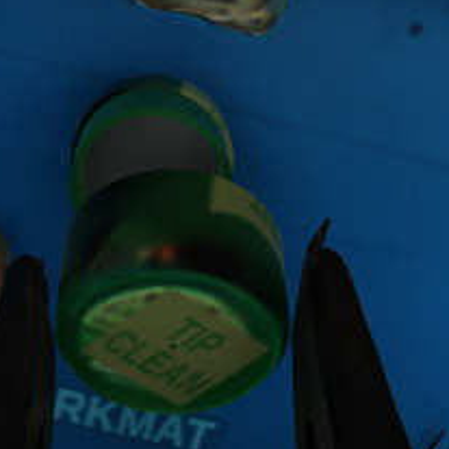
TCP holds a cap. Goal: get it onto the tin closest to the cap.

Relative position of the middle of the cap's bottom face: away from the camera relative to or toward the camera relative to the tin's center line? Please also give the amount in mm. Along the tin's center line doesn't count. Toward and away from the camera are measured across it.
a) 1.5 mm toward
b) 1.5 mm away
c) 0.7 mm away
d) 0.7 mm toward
b
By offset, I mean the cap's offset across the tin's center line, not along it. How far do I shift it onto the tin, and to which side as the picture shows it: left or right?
3.3 mm to the left
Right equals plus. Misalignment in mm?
3.3 mm
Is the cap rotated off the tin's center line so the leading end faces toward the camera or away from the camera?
toward
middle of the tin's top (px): (150, 186)
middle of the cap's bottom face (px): (172, 256)
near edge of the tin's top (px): (151, 106)
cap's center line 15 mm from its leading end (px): (172, 335)
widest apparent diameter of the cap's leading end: 217 px
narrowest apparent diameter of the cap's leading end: 162 px
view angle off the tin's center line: 17.6°
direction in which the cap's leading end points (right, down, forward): [-0.02, -0.58, 0.81]
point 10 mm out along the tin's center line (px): (150, 206)
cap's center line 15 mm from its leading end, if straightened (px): (173, 300)
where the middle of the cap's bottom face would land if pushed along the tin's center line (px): (171, 195)
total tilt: 20.2°
